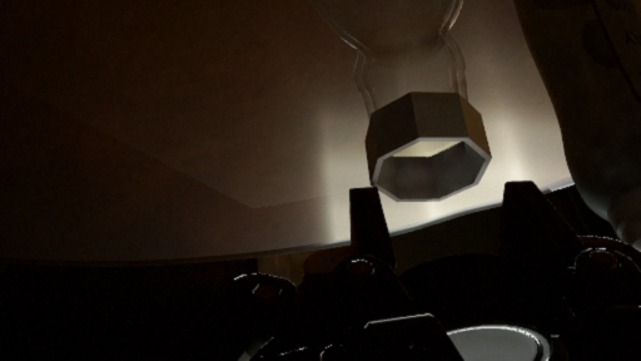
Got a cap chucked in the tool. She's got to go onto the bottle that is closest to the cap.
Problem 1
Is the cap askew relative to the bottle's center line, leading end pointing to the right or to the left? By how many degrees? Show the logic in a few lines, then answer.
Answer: Leading end at (454, 295)
10 mm back along its center line: (463, 334)
If it were straight, that would be at (462, 336)
The difference has a component of 1.3 px to the right
At about 4.57 px/mm, that's 1.3 / 4.57 = 0.3 mm
Its back end leans asin(0.3 / 10) = 2° that way, so its leading end points to the left
Final answer: Left, 2°
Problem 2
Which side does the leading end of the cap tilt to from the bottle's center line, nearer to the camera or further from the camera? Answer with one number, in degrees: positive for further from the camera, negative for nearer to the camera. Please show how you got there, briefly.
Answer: Leading end at (454, 295)
10 mm back along its center line: (463, 334)
If it were straight, that would be at (462, 336)
The difference has a component of 2.1 px nearer to the camera
At about 1.48 px/mm, that's 2.1 / 1.48 = 1.4 mm
Its back end leans asin(1.4 / 10) = 8° that way, so its leading end points further from the camera
Final answer: 8
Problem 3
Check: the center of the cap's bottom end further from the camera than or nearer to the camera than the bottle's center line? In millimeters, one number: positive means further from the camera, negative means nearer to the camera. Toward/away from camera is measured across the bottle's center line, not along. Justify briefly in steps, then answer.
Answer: Leading end at (454, 295), bottle at (430, 171)
Gap along the axis ≈ 29.8 mm
Pushed straight on, it lands at (434, 186)
Its miss has a component of 15.3 px further from the camera
Scale that way ≈ 2.1 px/mm
Offset = 15.3 / 2.1 = 7.3 mm
Final answer: 7.3
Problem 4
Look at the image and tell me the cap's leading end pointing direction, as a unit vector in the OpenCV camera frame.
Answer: [-0.06, -0.75, 0.66]
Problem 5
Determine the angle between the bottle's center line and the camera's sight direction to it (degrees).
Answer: 57°
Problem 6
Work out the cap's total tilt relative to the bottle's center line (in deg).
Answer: 8°
